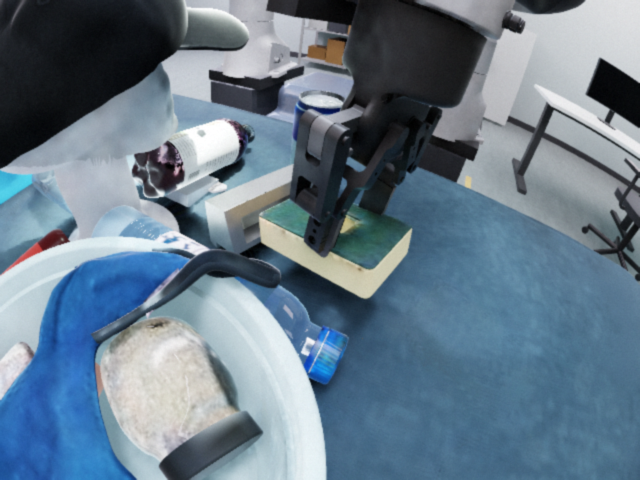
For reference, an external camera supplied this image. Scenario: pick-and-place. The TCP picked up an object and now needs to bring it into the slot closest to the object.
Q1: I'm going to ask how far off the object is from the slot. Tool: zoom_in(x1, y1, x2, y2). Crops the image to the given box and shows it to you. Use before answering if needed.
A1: zoom_in(180, 60, 470, 350)
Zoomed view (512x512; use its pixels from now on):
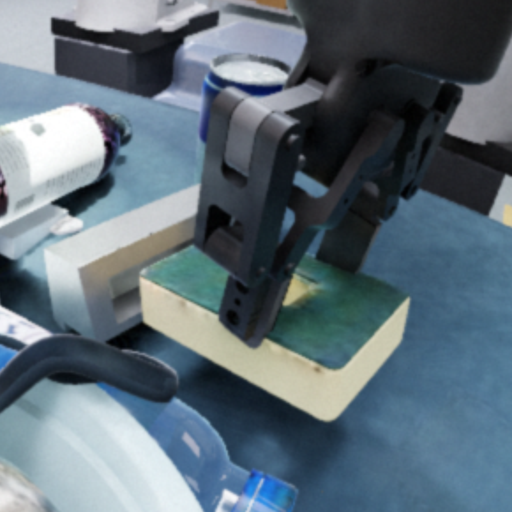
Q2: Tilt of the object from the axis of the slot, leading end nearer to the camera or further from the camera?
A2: Nearer
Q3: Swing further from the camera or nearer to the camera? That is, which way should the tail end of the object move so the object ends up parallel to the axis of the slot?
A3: Nearer
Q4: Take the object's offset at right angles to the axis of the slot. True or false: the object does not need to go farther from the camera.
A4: False
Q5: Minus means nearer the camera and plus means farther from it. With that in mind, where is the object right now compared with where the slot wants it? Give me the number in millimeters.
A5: -7 mm
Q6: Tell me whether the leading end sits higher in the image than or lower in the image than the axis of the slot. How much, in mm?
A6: Higher, 7 mm
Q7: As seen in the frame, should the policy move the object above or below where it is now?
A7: Below
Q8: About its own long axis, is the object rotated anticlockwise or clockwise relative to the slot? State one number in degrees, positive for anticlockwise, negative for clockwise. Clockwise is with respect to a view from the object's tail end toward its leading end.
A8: -3
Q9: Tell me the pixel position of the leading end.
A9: [187, 270]
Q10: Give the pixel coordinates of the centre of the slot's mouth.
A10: [164, 275]
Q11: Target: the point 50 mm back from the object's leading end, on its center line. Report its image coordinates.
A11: [264, 303]
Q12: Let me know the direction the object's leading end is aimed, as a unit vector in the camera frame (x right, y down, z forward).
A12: [-0.78, -0.36, 0.52]
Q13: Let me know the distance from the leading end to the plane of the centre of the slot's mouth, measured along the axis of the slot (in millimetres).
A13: 23 mm
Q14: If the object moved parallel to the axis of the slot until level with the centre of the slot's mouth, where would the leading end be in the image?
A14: [160, 259]
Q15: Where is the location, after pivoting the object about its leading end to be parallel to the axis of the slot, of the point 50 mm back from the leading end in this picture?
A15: [256, 300]
